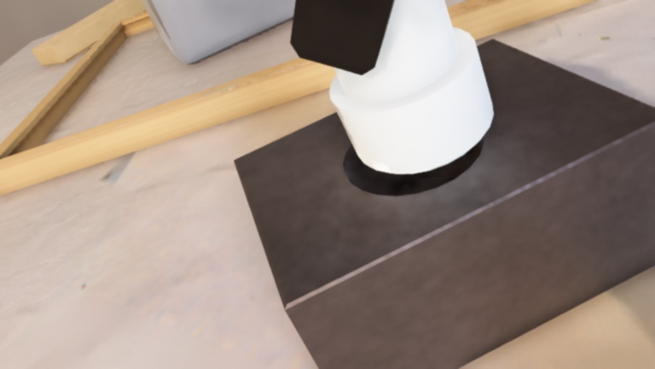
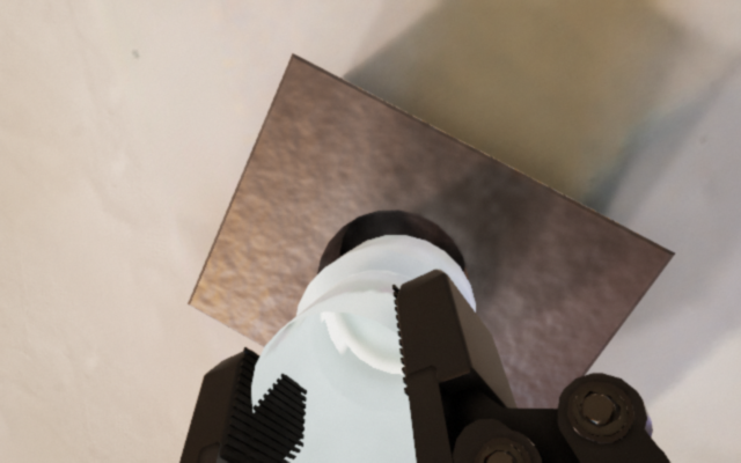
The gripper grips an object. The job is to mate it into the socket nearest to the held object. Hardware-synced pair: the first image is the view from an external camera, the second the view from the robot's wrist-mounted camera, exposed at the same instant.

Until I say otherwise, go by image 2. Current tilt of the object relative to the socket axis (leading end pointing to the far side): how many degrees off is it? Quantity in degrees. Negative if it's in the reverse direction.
0.8

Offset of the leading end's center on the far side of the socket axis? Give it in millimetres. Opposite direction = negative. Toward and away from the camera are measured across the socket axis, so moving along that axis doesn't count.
3

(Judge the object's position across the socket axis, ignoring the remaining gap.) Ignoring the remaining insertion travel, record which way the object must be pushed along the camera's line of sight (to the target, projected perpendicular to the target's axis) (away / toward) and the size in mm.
Toward, 3 mm

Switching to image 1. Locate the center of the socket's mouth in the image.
(410, 149)

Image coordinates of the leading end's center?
(423, 131)

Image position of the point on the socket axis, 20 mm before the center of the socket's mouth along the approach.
(392, 85)

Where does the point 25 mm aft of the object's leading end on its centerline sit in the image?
(393, 49)

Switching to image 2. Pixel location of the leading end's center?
(398, 309)

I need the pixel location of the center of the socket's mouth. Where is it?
(390, 287)

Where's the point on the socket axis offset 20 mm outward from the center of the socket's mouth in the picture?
(378, 318)

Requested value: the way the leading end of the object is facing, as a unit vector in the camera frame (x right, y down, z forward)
[0.25, -0.17, 0.95]

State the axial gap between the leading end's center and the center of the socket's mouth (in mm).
5 mm

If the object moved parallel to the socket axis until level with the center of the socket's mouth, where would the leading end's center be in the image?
(400, 302)

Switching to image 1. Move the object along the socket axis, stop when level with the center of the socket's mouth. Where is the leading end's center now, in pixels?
(427, 146)
